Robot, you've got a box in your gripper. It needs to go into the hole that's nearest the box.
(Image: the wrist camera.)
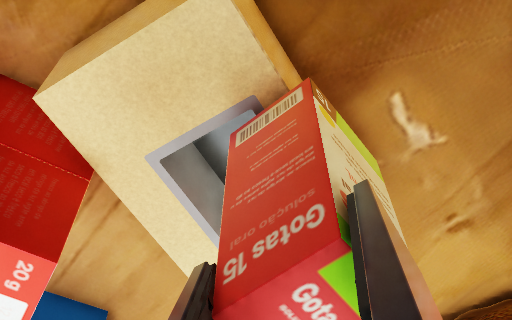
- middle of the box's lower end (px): x=304, y=147
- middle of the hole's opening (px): x=238, y=181
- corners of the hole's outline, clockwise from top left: x=158, y=160, x=251, y=108, x=314, y=202, x=226, y=246
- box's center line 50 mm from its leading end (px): x=316, y=233
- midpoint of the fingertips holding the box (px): x=305, y=272
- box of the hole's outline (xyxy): [158, 108, 314, 246]
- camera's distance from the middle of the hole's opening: 21.4 cm
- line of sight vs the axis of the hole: 32°
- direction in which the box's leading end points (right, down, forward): [0.01, -0.47, 0.88]
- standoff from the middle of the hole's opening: 2.4 mm
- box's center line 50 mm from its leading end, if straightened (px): x=322, y=238
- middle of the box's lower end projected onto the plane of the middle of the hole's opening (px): x=303, y=144

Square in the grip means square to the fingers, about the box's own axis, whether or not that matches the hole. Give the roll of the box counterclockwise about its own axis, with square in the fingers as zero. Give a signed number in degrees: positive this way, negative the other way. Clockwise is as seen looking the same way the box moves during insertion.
7

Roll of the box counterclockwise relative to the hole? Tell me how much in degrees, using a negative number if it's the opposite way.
7

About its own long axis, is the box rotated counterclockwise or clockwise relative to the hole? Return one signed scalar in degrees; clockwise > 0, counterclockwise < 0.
-7

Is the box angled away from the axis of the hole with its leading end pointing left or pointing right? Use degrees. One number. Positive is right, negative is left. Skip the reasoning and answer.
2

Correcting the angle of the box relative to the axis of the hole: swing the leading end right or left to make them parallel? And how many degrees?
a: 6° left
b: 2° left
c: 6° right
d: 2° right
b

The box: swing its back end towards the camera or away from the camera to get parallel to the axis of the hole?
away

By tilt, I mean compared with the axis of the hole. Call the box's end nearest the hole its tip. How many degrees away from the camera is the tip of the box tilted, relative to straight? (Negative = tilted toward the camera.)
2°

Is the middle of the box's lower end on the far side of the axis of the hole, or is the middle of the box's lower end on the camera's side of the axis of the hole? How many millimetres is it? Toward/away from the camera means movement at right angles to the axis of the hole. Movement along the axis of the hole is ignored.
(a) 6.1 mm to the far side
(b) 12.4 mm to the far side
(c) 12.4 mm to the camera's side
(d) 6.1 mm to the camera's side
c

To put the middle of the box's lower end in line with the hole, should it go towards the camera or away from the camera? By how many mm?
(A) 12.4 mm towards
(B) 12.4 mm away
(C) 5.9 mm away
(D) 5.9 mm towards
B
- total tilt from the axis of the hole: 3°
